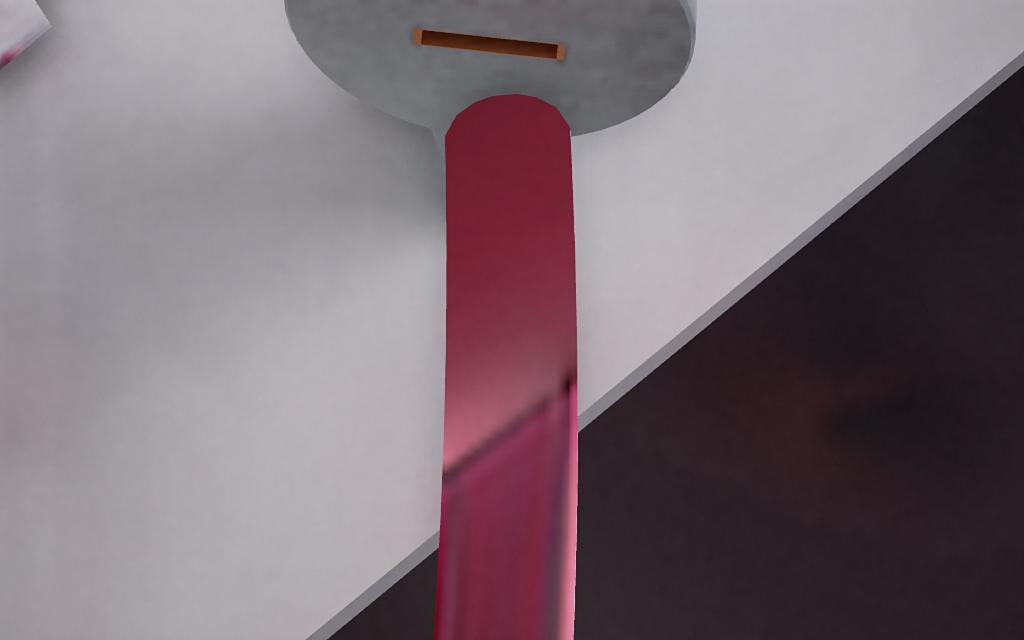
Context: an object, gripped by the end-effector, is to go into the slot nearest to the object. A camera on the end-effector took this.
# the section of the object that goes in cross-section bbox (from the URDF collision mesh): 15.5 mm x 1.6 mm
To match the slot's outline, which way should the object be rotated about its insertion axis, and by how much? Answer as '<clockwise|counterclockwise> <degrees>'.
clockwise 7.3

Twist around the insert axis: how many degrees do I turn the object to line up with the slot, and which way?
7.3°, clockwise

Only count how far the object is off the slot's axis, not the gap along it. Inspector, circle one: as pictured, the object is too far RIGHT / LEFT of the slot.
Right

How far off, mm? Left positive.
-3.5 mm

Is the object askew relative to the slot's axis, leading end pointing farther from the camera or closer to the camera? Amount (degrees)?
5.5° closer

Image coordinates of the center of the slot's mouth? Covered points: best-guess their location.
[488, 44]

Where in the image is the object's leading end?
[511, 96]

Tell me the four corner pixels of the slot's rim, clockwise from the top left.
[419, 29], [558, 44], [556, 58], [420, 44]

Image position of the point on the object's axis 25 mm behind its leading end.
[504, 297]

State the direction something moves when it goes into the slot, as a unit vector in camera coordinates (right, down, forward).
[0.09, -0.95, 0.30]

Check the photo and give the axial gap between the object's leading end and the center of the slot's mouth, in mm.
7.1

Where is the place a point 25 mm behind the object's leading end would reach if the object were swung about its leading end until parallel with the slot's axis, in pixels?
[490, 290]

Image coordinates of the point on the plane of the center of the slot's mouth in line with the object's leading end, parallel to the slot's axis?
[517, 46]

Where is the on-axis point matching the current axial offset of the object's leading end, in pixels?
[483, 94]
